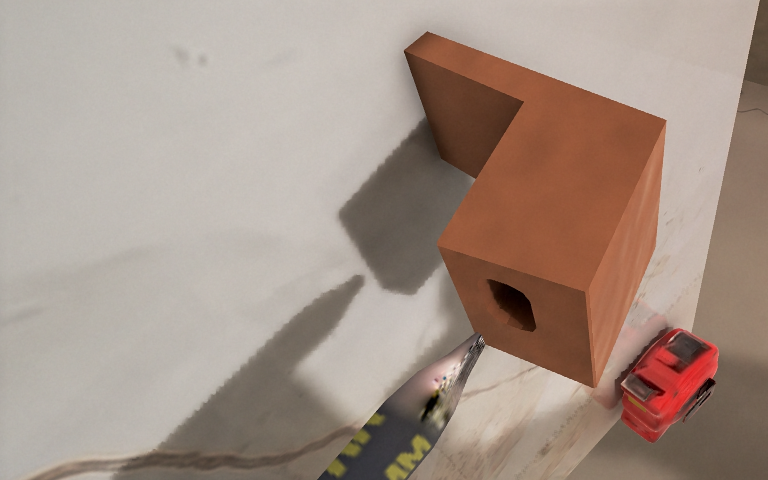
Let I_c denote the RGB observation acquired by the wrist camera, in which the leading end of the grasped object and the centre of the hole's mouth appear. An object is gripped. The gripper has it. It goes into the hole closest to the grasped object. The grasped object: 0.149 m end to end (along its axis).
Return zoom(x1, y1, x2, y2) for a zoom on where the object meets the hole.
zoom(280, 180, 580, 480)
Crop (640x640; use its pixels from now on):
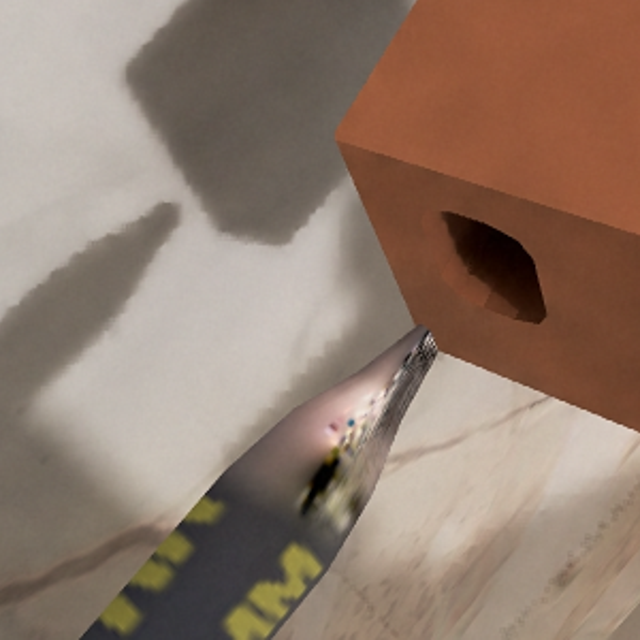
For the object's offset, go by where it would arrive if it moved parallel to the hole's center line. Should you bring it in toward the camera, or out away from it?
In toward the camera
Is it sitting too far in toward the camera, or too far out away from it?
Too far out away from it
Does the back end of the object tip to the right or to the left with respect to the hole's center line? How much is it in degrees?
Left, 11°
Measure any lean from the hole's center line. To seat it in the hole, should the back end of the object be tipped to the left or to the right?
right
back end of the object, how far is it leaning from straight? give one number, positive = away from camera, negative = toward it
+4°
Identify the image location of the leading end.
(429, 338)
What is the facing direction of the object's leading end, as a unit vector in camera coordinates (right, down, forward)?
[0.67, -0.69, 0.26]
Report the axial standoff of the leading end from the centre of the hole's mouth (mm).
4 mm
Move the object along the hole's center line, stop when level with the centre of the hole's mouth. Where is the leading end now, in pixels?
(451, 296)
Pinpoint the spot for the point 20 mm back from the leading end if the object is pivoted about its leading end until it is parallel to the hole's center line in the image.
(309, 562)
